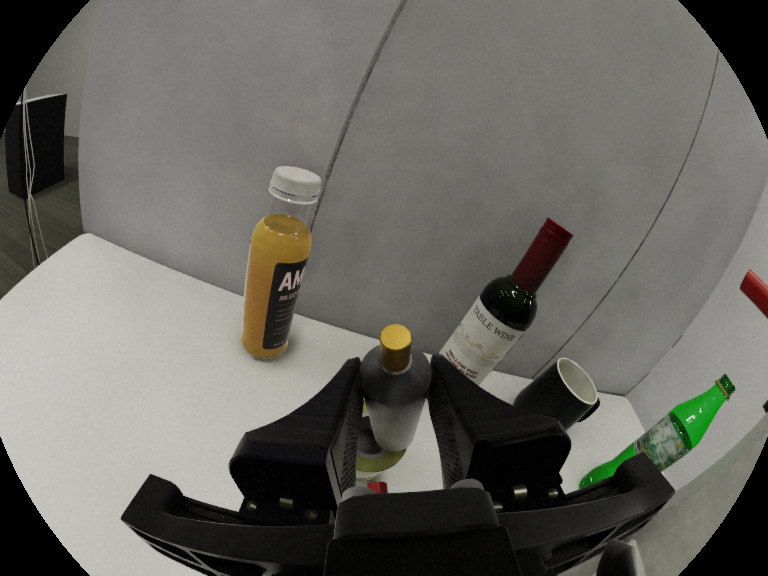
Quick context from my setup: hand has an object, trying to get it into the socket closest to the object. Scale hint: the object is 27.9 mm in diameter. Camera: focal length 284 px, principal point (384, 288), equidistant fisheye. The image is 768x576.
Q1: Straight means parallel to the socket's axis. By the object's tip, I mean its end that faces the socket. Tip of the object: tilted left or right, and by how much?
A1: Right by 12°

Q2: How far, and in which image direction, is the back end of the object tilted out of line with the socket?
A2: 12° to the left

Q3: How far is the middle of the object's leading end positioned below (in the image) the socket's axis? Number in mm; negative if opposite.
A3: -1

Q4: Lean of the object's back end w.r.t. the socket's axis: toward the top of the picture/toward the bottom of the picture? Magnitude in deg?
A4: 0 deg

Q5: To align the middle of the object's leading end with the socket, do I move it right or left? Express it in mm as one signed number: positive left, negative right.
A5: 16

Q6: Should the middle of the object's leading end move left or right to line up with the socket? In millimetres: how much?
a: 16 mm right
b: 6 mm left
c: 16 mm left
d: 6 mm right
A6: c
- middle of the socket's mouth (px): (370, 434)
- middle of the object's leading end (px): (394, 432)
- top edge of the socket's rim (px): (371, 415)
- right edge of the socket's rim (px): (391, 435)
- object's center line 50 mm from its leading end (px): (394, 411)
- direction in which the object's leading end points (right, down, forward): [0.03, 0.68, 0.73]
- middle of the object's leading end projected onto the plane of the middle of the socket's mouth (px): (392, 434)
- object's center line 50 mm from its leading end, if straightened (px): (414, 411)
